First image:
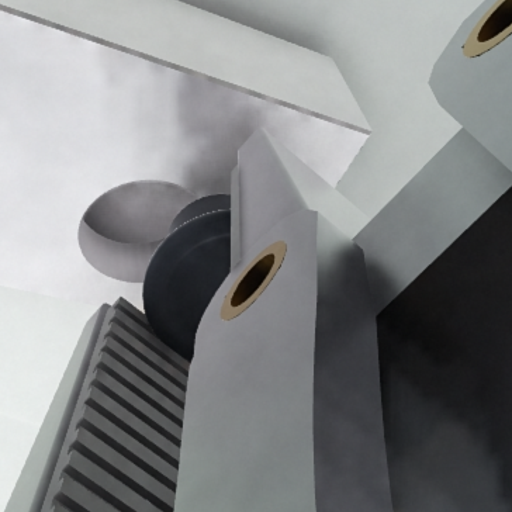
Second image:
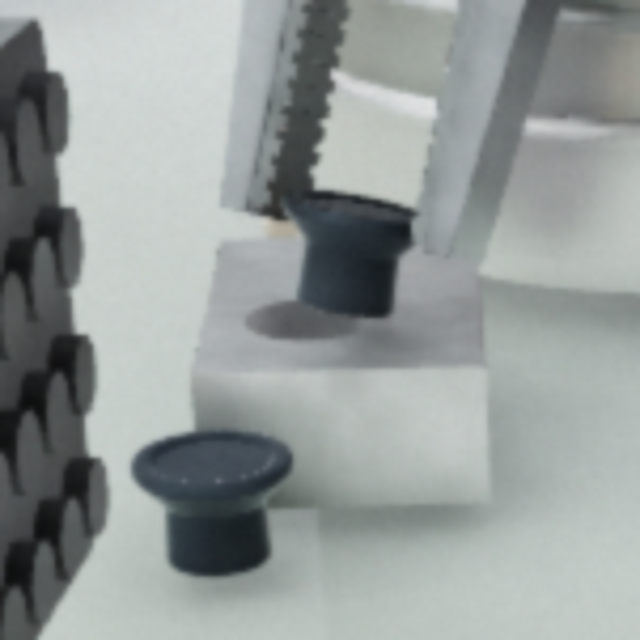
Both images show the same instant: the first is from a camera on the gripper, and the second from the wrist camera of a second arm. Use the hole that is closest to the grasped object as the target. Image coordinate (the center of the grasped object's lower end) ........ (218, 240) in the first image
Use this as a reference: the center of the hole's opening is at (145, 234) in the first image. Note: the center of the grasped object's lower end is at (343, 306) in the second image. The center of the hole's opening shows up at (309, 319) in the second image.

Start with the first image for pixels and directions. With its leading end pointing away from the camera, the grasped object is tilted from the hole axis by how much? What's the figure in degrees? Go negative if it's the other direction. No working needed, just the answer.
+14
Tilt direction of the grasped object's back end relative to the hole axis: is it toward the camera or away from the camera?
Toward
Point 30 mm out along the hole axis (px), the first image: (166, 378)
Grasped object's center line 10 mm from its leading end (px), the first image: (226, 271)
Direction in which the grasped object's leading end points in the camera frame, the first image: [-0.08, -0.46, 0.88]
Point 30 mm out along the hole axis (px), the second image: (298, 147)
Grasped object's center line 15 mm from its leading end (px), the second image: (357, 217)
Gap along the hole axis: 5.4 mm
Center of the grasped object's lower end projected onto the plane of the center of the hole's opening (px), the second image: (345, 336)
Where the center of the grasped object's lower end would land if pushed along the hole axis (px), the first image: (213, 219)
